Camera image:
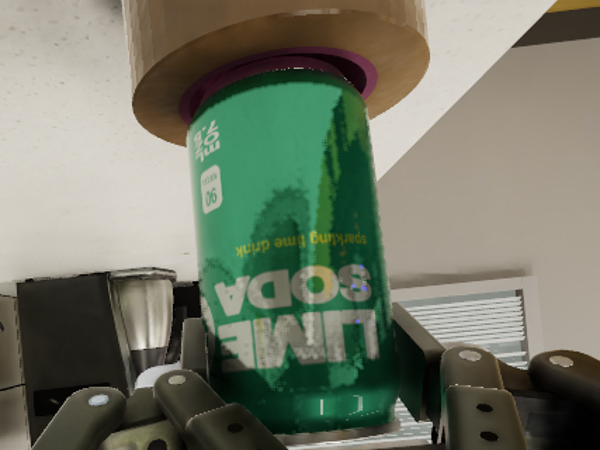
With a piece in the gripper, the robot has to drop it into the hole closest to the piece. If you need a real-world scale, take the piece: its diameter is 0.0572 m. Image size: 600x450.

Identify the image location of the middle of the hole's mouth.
[275, 101]
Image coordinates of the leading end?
[271, 101]
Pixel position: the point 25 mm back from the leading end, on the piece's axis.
[279, 175]
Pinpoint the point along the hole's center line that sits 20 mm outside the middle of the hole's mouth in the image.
[281, 160]
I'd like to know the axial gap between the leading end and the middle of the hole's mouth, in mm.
2.3
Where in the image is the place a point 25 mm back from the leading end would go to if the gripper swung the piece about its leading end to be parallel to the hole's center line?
[279, 178]
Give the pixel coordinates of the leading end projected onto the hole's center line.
[276, 107]
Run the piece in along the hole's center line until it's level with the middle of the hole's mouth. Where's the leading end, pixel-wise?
[271, 94]
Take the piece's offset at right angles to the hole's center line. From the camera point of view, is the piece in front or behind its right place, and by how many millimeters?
In front, 5.6 mm
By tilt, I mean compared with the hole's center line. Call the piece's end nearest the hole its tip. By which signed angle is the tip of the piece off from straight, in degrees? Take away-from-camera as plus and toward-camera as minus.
+6°
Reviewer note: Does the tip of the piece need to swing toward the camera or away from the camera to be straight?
The tip needs to swing 6° toward the camera.
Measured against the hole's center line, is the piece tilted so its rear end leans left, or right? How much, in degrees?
0°
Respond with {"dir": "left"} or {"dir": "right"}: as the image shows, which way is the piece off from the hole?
{"dir": "left"}
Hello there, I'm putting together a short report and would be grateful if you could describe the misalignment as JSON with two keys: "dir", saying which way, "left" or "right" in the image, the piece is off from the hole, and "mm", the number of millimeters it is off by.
{"dir": "left", "mm": 1.2}
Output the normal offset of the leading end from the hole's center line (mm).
5.7
